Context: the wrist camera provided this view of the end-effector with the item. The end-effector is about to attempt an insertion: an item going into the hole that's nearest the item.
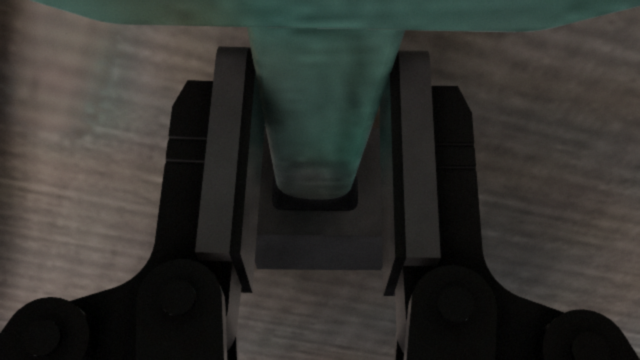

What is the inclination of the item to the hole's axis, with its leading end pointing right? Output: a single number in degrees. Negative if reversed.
-1
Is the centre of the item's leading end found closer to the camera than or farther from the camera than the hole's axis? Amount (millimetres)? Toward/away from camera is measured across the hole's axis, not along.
Farther, 2 mm
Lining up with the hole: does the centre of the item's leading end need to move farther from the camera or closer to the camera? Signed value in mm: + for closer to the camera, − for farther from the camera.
2
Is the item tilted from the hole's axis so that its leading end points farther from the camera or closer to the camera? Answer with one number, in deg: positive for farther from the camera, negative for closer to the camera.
0
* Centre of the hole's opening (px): (315, 190)
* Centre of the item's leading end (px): (314, 183)
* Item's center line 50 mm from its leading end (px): (320, 91)
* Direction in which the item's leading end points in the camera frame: [-0.03, 0.34, 0.94]
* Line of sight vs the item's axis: 19°
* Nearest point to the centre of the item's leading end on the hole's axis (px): (315, 190)
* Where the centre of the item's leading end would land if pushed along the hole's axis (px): (314, 183)
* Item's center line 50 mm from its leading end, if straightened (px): (316, 91)
